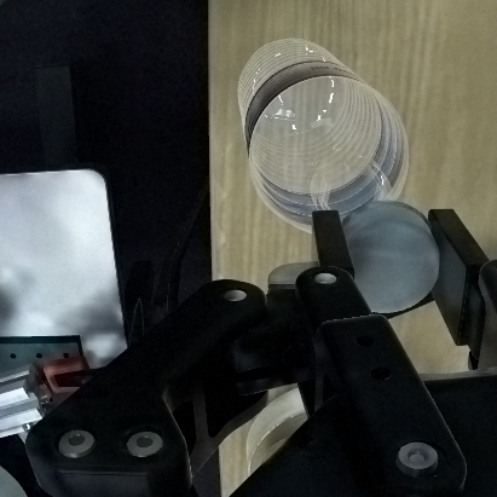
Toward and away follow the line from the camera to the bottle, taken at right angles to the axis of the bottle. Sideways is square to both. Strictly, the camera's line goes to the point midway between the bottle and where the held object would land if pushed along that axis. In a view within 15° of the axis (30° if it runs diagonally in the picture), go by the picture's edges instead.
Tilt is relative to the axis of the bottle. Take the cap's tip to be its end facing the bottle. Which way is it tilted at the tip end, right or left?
right
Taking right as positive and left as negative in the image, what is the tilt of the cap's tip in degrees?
4°
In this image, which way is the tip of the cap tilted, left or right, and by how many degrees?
Right, 4 degrees
